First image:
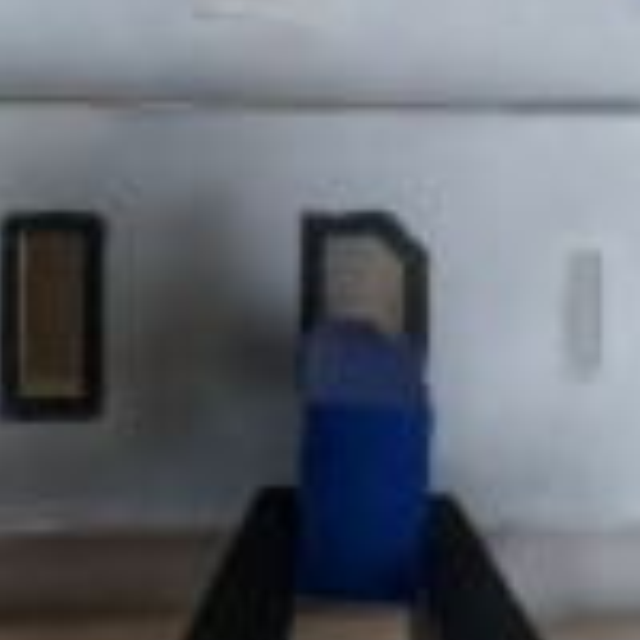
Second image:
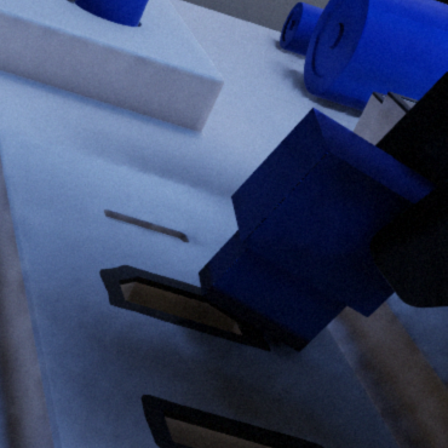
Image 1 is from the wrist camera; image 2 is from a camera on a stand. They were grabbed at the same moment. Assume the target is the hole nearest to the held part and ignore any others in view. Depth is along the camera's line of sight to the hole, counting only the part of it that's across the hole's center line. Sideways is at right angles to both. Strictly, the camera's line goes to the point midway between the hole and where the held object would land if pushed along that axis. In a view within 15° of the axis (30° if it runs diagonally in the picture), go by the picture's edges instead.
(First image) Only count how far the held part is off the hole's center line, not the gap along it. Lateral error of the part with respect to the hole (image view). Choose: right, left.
Left
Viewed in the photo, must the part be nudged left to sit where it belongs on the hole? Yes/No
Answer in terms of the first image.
No
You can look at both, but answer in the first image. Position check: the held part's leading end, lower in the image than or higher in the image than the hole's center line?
Lower
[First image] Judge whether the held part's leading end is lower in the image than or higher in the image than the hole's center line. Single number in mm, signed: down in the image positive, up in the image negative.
8.2
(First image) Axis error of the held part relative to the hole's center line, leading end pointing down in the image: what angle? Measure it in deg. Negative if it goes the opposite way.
-13
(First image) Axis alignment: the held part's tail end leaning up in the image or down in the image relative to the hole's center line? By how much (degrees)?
Down, 13 degrees
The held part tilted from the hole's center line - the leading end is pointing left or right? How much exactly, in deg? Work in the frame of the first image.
Right, 9 degrees
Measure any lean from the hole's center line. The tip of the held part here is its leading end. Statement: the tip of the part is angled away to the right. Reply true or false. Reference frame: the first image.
true
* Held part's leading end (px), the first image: (349,386)
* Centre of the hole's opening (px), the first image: (363,311)
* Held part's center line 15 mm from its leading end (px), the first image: (356,447)
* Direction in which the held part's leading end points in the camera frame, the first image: [0.08, -0.23, 0.97]
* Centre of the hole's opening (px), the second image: (180,302)
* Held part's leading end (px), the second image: (247,308)
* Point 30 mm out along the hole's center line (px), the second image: (274,109)
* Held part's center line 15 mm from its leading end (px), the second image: (322,232)
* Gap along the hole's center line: 3.0 mm
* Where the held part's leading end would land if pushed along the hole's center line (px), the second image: (238,326)
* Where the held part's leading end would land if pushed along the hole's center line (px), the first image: (344,380)
